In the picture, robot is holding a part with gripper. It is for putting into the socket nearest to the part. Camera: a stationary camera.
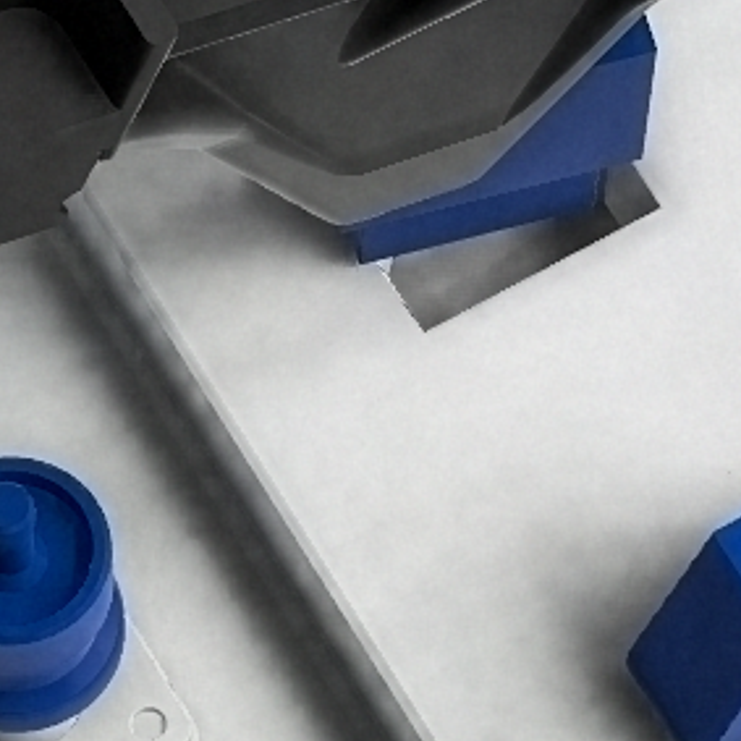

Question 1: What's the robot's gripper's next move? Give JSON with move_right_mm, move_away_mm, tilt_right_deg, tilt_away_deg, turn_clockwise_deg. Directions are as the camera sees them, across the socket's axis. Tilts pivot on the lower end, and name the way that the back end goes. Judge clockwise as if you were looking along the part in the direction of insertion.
{"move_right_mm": 3.0, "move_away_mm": -1.5, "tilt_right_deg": -1, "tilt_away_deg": 0, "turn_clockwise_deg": 0}
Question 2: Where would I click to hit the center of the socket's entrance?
(504, 210)
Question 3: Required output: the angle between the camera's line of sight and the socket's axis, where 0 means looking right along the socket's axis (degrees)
25.2°
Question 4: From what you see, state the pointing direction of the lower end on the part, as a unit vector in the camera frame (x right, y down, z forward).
[-0.03, 0.42, 0.91]
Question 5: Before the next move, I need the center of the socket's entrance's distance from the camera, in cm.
53.1 cm
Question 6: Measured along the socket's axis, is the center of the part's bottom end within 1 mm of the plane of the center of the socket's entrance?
Yes
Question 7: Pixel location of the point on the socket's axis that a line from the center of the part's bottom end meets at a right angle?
(504, 206)
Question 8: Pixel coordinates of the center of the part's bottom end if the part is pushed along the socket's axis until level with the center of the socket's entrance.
(460, 188)
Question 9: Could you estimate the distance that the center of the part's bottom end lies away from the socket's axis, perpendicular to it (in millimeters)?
3.3 mm
